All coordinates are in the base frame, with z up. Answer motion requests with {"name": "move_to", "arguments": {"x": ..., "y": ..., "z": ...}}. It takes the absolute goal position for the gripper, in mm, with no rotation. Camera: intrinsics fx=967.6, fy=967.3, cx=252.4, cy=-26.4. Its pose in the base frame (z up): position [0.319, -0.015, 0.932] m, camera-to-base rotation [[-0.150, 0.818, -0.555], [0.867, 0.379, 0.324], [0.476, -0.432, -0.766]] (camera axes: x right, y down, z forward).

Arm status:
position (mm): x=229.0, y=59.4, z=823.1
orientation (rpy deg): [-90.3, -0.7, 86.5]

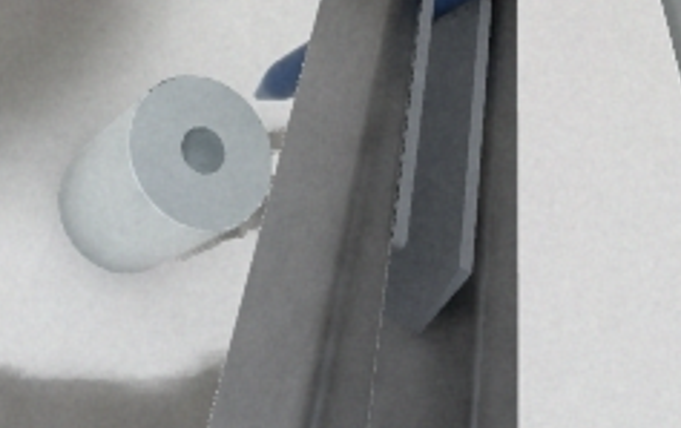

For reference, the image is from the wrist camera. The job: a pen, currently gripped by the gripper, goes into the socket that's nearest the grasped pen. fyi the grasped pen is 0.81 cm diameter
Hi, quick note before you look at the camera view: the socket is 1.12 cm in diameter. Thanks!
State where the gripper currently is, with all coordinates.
x=229.0, y=59.4, z=823.1

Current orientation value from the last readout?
[-90.3, -0.7, 86.5]

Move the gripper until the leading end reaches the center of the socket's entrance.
{"name": "move_to", "arguments": {"x": 231.2, "y": 61.7, "z": 794.4}}
